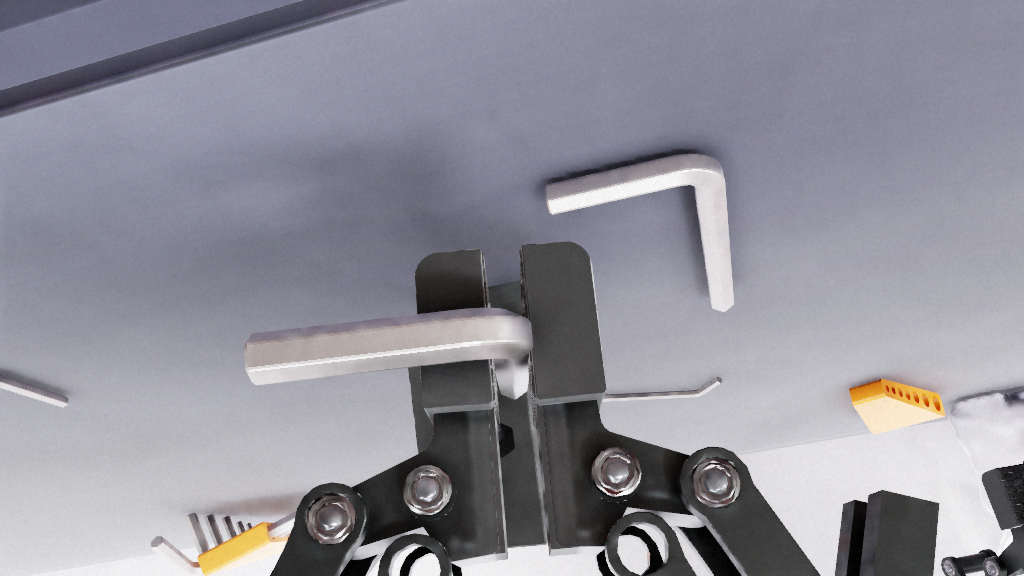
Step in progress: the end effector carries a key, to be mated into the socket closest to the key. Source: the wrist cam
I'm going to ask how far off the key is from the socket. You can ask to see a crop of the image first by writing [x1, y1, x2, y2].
[380, 270, 600, 490]
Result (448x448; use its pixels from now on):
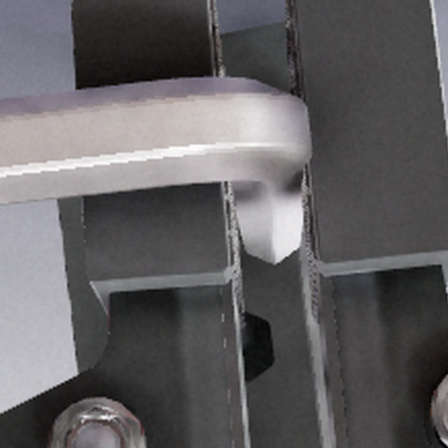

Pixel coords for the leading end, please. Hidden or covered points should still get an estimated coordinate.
[271, 233]

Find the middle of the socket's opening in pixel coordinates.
[236, 346]

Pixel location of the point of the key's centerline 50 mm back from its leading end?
[266, 165]

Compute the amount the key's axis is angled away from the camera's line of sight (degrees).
4.7 degrees

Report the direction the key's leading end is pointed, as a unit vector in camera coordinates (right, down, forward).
[0.01, 0.19, 0.98]

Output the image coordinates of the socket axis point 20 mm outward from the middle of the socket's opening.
[182, 375]

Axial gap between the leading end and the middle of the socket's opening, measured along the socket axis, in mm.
Unclear when looking along the axis: probably 0 to 16 mm. A side view would help.

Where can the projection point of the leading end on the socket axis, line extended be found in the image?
[234, 347]

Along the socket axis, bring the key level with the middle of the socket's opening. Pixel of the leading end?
[272, 233]

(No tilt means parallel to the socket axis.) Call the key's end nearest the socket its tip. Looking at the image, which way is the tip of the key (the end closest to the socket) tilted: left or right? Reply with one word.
left

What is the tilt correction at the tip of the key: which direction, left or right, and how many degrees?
Right, 10.5°

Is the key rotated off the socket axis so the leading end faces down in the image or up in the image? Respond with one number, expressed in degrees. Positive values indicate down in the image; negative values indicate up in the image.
7.6

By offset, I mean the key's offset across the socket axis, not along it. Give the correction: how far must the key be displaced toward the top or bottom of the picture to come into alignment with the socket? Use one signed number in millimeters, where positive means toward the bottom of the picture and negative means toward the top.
+9.9 mm
